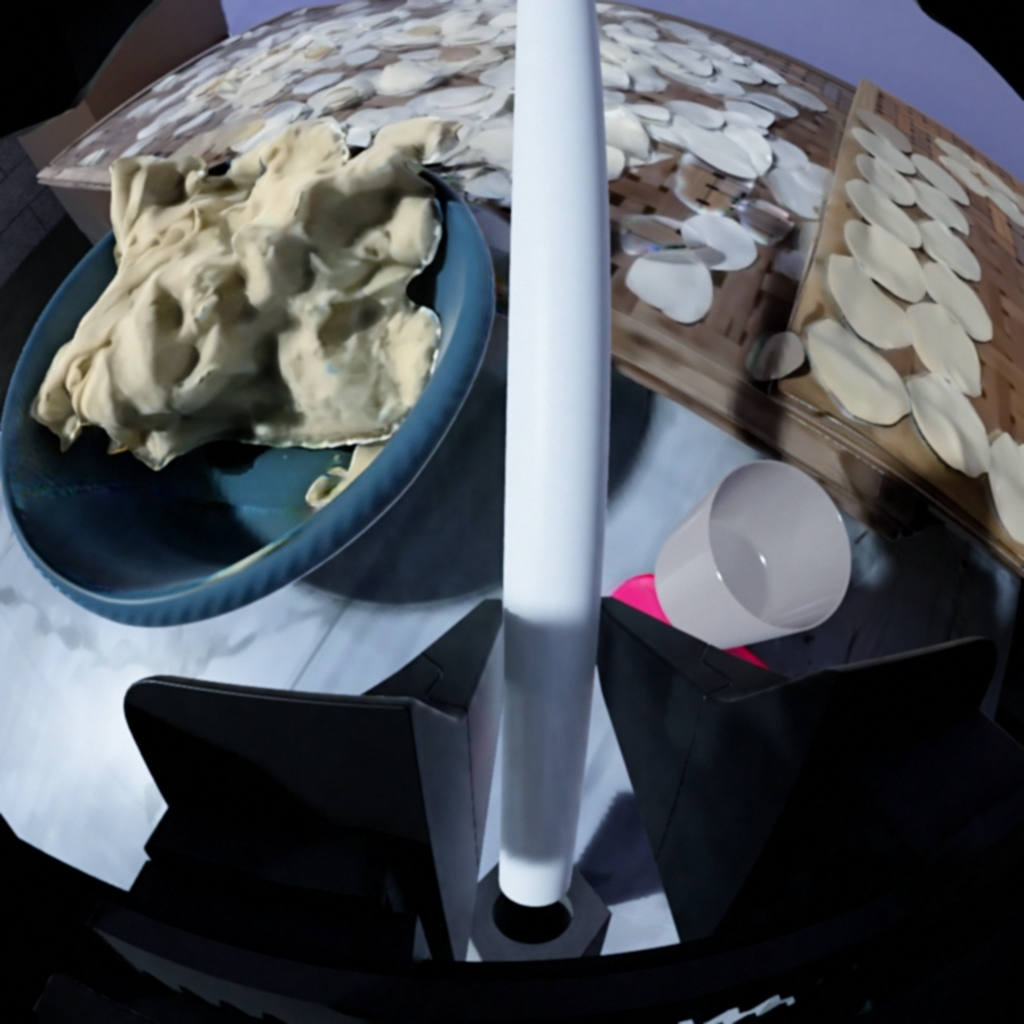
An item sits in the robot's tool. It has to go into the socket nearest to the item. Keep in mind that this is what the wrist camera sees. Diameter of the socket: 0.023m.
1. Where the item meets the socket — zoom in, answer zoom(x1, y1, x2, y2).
zoom(390, 670, 700, 980)
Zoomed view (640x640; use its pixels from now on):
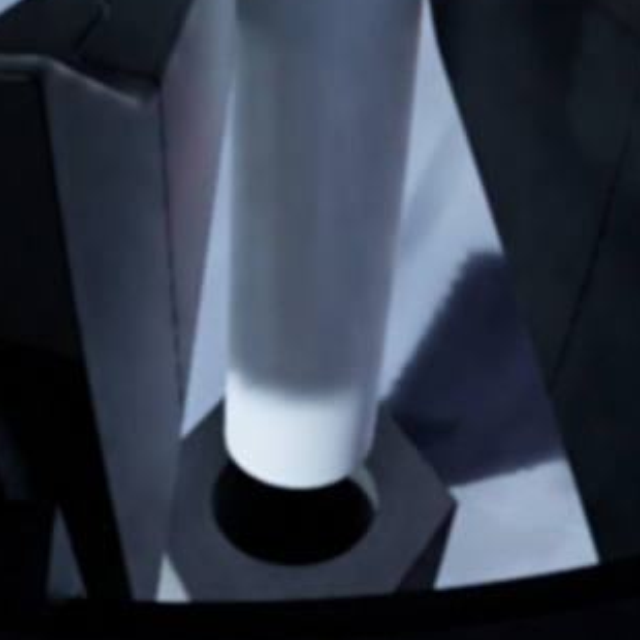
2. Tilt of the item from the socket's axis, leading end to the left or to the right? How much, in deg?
Left, 1.3°
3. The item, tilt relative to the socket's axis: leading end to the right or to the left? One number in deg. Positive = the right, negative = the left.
-1.3
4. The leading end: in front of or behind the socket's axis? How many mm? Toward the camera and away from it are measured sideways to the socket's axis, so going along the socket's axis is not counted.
Behind, 6 mm
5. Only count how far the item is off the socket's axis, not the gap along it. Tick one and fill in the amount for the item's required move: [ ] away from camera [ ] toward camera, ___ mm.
Toward camera, 6 mm
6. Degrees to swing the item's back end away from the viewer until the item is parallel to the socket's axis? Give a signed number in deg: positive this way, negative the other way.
-5.7
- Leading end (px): (299, 435)
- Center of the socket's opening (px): (294, 499)
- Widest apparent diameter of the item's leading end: 146 px
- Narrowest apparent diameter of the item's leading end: 102 px
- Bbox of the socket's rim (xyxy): [211, 436, 377, 566]
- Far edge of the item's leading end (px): (301, 385)
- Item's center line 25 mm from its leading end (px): (308, 315)
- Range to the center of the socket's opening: 15.9 cm
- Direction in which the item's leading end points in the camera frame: [-0.02, 0.99, 0.15]
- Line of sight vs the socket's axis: 30.2°
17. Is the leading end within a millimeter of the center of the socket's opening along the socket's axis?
No
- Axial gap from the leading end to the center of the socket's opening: 9 mm
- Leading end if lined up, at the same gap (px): (295, 469)
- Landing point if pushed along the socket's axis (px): (297, 466)
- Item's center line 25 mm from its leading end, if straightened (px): (303, 328)
